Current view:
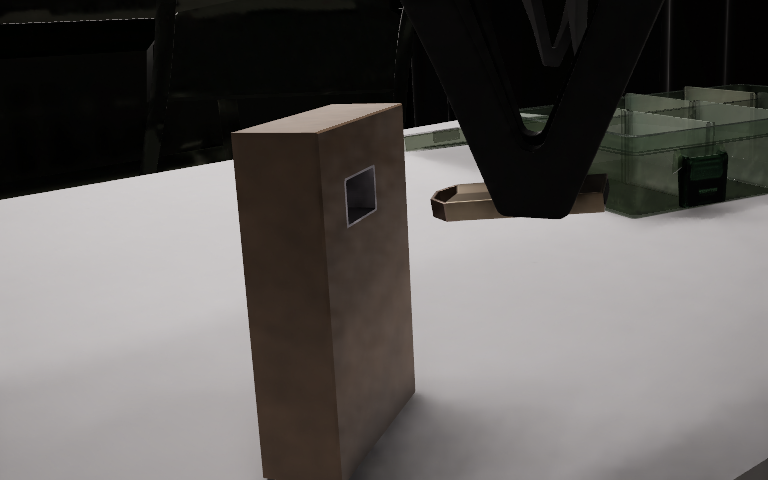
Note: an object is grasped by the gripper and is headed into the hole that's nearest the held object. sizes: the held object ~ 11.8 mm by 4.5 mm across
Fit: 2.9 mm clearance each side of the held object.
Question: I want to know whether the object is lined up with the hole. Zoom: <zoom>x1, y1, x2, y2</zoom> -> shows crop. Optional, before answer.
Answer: <zoom>260, 10, 630, 380</zoom>
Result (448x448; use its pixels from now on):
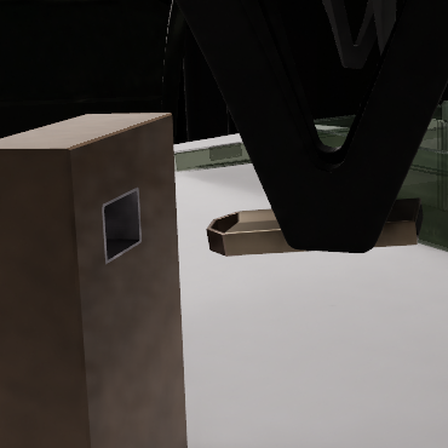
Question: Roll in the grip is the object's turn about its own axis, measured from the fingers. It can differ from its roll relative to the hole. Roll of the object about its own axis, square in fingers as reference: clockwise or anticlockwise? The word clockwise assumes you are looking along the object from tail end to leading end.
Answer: Anticlockwise
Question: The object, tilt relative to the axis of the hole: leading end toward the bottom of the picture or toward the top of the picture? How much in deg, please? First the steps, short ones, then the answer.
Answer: Leading end at [211, 234]
30 mm back along its center line: [375, 224]
If it were straight, that would be at [375, 238]
The difference has a component of 14.9 px toward the top of the picture
At about 5.74 px/mm, that's 14.9 / 5.74 = 2.6 mm
Its tail end leans asin(2.6 / 30) = 5° that way, so its leading end points toward the bottom of the picture
Final answer: 5° down
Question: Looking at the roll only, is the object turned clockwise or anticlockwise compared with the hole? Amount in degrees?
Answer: 9° anticlockwise
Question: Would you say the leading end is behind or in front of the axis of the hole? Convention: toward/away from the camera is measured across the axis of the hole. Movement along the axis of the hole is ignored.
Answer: In front
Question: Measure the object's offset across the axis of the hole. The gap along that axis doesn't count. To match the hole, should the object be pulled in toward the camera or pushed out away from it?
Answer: Pushed out
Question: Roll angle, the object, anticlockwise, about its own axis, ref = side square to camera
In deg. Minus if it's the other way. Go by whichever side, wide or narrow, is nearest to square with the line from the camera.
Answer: 21
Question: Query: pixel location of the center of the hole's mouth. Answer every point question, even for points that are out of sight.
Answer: [122, 224]
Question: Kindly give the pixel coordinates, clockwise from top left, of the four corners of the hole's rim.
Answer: [103, 206], [137, 190], [140, 240], [107, 260]
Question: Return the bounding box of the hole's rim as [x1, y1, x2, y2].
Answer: [103, 190, 140, 260]
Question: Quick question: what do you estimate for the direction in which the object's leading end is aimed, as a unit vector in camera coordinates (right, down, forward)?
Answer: [-0.93, 0.05, 0.35]
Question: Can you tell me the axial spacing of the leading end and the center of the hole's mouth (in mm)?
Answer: 19.6
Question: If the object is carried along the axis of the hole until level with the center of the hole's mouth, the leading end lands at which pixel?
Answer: [112, 232]
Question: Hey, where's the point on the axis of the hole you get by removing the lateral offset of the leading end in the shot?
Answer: [219, 226]
